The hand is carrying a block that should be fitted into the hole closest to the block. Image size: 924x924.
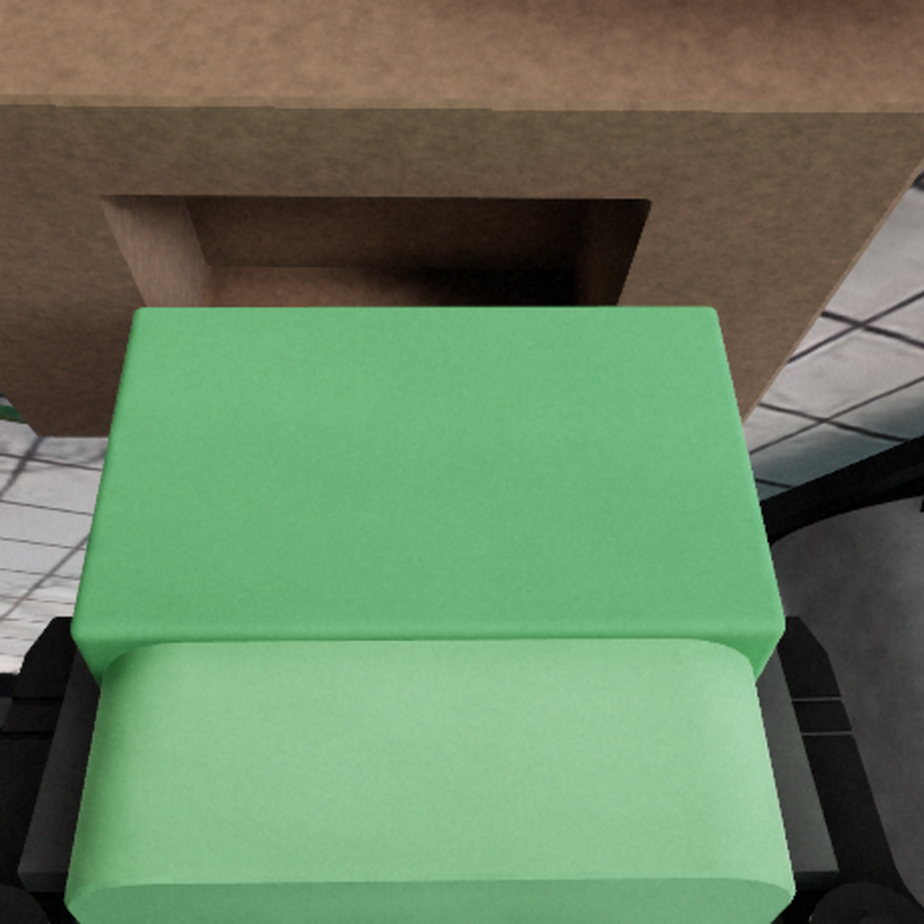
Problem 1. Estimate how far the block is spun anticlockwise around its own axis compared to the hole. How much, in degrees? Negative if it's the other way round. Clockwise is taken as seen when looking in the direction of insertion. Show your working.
Across its leading end, its midline runs from [179, 467] to [668, 465]
Matched to the hole, that would run from [179, 467] to [668, 465]
So it's rolled about 0°
So: 0
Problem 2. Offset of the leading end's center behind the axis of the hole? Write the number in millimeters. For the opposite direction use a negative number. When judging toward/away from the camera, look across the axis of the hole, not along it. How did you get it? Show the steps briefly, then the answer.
Leading end at [425, 466], hole at [382, 321]
Gap along the axis ≈ 26.3 mm
Pushed straight in, it lands at [425, 284]
Its miss has a component of 37.8 px toward the viewer
Scale that way ≈ 3.26 px/mm
Offset = 37.8 / 3.26 = 11.6 mm
So: -11.6
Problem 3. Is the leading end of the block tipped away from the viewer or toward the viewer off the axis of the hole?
away
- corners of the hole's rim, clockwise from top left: [95, 194], [653, 199], [581, 409], [193, 407]
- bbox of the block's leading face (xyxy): [132, 303, 717, 583]
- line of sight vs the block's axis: 57 degrees
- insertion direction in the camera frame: [0.00, -0.90, 0.43]
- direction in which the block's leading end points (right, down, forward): [-0.01, -0.77, 0.63]
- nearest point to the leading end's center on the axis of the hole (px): [379, 494]
